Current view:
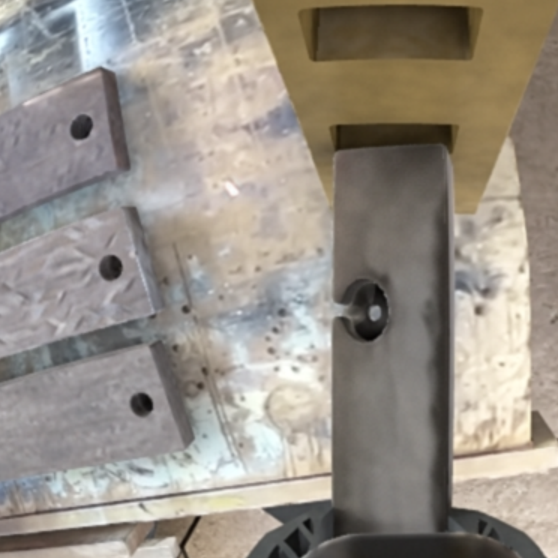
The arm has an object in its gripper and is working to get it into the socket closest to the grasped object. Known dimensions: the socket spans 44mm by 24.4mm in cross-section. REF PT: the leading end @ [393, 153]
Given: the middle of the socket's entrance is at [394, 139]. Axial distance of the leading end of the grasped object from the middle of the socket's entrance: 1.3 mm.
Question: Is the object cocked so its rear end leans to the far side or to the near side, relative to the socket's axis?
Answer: Far side

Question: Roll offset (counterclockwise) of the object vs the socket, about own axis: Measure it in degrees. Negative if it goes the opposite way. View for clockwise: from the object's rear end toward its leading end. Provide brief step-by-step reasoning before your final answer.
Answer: Across its leading end, its midline runs from [342, 158] to [446, 150]
Matched to the socket, that would run from [339, 154] to [447, 154]
So it's rolled about 12° counterclockwise
=> +12

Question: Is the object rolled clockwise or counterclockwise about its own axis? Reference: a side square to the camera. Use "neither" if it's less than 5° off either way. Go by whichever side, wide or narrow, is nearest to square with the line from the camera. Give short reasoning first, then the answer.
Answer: Across its leading end, its midline runs from [342, 158] to [446, 150]
Square to the camera, that would run from [339, 154] to [447, 154]
So it's rolled about 12° counterclockwise
=> Counterclockwise

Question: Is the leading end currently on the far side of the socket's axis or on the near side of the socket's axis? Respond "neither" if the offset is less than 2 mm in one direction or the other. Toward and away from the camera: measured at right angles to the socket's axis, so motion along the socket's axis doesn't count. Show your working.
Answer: Leading end at [393, 153], socket at [394, 139]
Gap along the axis ≈ 1.3 mm
Pushed straight in, it lands at [393, 150]
Its miss has a component of 11.4 px to the far side
Scale that way ≈ 1.18 px/mm
Offset = 11.4 / 1.18 = 9.7 mm
=> Far side
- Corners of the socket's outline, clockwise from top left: [327, 125], [459, 124], [453, 154], [335, 154]
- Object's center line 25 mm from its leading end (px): [393, 215]
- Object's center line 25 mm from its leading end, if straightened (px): [393, 214]
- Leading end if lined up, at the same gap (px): [394, 142]
